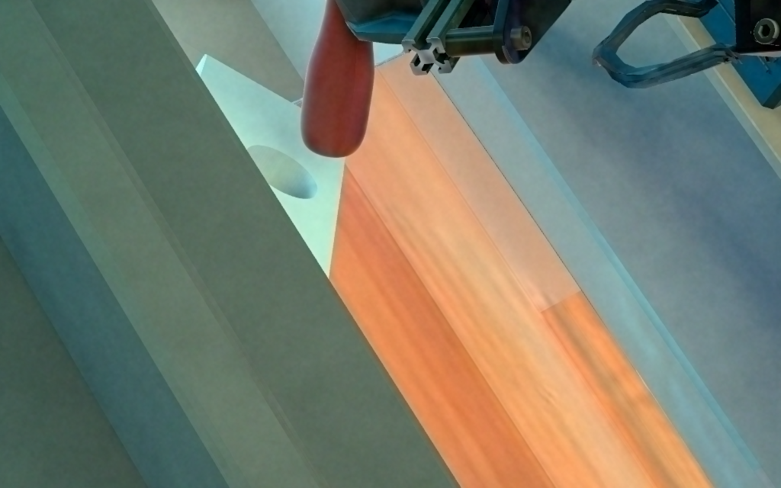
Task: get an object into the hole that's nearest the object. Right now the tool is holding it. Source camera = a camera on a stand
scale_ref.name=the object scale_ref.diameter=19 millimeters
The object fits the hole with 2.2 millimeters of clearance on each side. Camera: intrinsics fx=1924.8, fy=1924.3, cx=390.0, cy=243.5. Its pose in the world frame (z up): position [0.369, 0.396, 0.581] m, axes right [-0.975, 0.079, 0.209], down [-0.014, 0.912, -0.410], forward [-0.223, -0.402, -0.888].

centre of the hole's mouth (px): (281, 171)
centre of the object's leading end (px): (330, 145)
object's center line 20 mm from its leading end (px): (339, 83)
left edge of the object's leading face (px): (302, 138)
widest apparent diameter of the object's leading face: 58 px
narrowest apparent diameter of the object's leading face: 28 px
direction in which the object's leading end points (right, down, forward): [-0.14, 0.84, 0.53]
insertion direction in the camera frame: [-0.52, 0.75, 0.42]
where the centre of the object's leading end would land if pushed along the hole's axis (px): (307, 180)
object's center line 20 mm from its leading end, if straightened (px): (366, 90)

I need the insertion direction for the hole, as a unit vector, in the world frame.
[0.41, 0.47, -0.78]

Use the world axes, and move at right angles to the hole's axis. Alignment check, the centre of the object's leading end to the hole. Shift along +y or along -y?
-y

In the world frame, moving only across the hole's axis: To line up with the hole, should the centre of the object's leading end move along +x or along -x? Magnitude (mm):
7.8 mm +x

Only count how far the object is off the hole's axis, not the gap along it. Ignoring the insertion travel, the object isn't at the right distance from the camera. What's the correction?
Bring it closer to the camera.

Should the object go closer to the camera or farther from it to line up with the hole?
Closer

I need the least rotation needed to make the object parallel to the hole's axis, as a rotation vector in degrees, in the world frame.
[-2, -20, -13]

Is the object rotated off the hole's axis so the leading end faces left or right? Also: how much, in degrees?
22° right

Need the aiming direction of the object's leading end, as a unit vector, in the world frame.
[0.01, 0.54, -0.84]

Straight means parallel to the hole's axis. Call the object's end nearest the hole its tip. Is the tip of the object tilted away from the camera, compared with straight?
Yes

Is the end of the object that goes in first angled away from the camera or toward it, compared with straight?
away

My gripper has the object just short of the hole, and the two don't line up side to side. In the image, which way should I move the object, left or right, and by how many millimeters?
Left, 7.4 mm

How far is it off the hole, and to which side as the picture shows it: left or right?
7.4 mm to the right
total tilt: 24°
